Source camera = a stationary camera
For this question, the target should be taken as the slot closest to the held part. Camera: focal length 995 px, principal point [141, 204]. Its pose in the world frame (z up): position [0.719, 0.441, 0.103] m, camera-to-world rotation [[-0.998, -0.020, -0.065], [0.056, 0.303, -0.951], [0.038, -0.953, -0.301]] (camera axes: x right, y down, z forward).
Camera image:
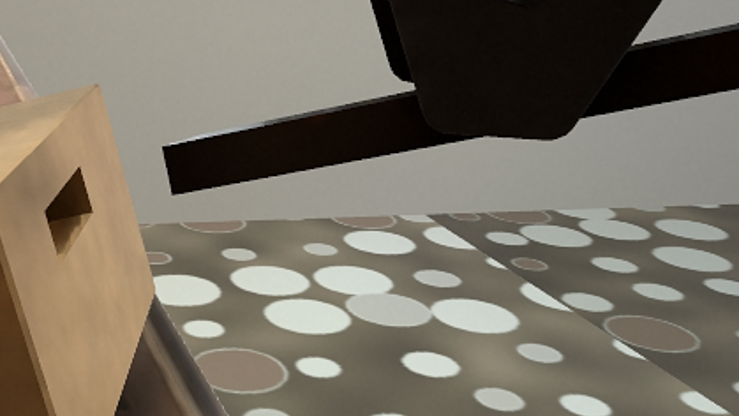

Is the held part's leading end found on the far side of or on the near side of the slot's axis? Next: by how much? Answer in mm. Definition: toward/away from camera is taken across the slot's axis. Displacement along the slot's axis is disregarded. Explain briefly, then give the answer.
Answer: Leading end at [186, 162], slot at [70, 211]
Gap along the axis ≈ 16.9 mm
Pushed straight in, it lands at [63, 190]
Its miss has a component of 2.2 px to the near side
Scale that way ≈ 2.05 px/mm
Offset = 2.2 / 2.05 = 1.1 mm
=> near side, 1.1 mm

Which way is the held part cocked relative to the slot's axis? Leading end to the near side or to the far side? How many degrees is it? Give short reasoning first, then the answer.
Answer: Leading end at [186, 162]
50 mm back along its center line: [603, 80]
If it were straight, that would be at [592, 72]
The difference has a component of 10.8 px to the near side
At about 2.25 px/mm, that's 10.8 / 2.25 = 4.8 mm
Its back end leans asin(4.8 / 50) = 6° that way, so its leading end points to the far side
=> far side, 6°

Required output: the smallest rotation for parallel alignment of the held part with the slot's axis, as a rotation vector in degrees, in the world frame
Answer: [2, 0, 5]

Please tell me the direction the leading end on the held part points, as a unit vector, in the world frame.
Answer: [0.91, -0.28, -0.29]

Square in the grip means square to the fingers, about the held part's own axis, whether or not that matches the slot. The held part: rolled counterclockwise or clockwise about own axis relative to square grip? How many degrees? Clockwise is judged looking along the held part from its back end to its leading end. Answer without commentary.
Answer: clockwise, 13°

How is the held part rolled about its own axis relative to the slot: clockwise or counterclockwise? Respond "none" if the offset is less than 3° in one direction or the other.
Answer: clockwise

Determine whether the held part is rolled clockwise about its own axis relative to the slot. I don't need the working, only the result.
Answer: yes

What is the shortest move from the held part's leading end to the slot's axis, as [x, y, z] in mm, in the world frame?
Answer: [-1.0, -0.1, -3.0]

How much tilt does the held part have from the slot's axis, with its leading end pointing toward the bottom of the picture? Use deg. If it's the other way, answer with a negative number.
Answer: -1
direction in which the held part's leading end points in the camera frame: [-0.94, 0.18, 0.30]
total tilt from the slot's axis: 6°
